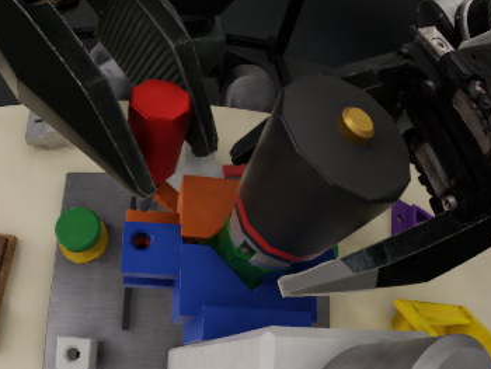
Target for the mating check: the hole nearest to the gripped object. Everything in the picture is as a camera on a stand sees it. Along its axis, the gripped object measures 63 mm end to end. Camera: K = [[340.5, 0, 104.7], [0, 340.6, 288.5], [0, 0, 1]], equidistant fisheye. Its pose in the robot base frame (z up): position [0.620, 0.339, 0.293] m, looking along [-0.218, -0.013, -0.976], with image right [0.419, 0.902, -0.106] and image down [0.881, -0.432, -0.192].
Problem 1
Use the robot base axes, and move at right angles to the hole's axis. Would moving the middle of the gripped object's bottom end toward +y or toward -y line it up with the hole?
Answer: -y
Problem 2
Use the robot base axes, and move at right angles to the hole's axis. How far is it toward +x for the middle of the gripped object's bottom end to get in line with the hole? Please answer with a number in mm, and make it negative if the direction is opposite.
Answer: 8.9
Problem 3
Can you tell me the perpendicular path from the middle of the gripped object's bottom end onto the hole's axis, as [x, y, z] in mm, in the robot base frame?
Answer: [8.9, -5.1, 0.0]
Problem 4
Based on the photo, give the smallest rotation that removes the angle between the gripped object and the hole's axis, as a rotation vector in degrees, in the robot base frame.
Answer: [4, -1, 0]
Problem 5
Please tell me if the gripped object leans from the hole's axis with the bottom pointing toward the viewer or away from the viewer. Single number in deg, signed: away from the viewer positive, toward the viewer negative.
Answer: -1
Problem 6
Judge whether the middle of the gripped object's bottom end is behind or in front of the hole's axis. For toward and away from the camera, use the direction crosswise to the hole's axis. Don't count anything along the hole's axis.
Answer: Behind
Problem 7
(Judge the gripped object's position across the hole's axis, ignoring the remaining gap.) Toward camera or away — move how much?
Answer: 10.2 mm toward the camera.
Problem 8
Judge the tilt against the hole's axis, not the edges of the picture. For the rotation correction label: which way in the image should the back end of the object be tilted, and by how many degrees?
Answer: Left, 4°
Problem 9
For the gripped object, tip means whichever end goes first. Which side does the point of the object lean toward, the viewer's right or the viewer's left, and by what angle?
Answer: The viewer's left, 4°
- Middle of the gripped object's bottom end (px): [143, 209]
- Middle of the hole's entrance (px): [141, 239]
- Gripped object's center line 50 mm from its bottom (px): [155, 130]
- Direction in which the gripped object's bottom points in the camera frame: [0.03, 0.22, 0.98]
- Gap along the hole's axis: 7.5 mm
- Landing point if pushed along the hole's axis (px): [143, 217]
